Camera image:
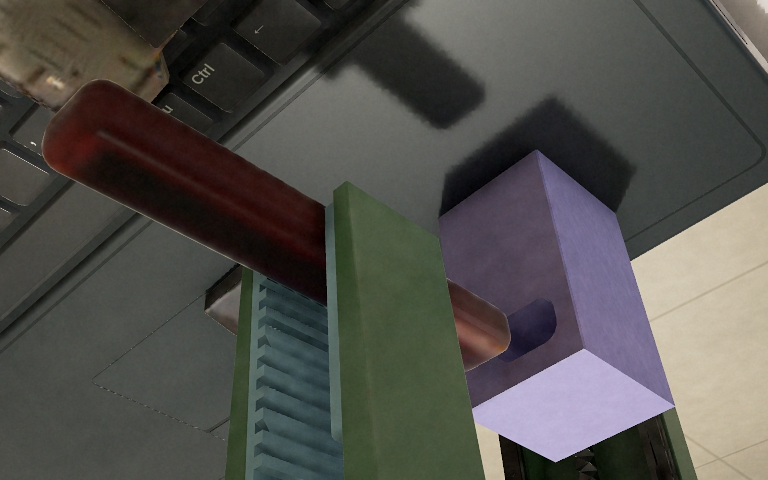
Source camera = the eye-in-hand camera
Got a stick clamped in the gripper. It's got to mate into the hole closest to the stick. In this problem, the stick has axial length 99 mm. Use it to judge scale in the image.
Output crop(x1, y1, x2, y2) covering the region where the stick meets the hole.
crop(390, 250, 590, 450)
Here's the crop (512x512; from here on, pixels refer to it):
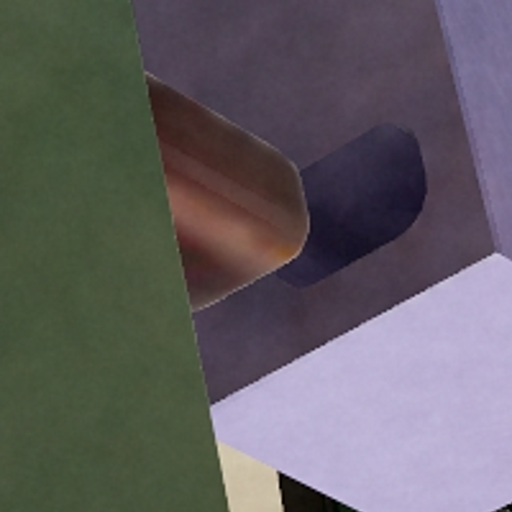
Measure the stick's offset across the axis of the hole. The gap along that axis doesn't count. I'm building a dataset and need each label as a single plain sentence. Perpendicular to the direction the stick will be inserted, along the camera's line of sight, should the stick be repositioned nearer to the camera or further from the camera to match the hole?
It should be repositioned further from the camera.
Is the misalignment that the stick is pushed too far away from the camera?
No
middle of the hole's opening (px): [344, 204]
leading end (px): [250, 245]
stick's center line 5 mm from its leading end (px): [211, 224]
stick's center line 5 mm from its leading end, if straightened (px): [211, 222]
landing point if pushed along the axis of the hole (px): [329, 291]
